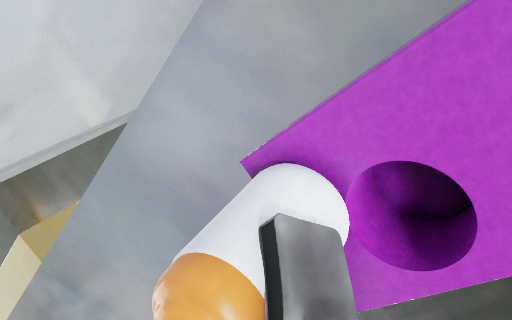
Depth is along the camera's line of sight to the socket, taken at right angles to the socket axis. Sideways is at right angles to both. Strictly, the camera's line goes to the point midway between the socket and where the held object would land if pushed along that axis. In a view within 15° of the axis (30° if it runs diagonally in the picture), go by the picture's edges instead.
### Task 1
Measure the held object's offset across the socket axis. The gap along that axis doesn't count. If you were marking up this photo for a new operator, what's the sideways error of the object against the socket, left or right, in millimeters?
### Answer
Left, 27.4 mm
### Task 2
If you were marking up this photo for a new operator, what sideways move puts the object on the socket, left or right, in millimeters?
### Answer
Right, 27.4 mm
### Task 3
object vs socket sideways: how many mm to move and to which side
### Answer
27.4 mm, right
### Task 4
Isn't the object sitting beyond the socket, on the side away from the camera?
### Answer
Yes
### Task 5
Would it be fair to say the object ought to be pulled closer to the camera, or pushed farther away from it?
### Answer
pulled
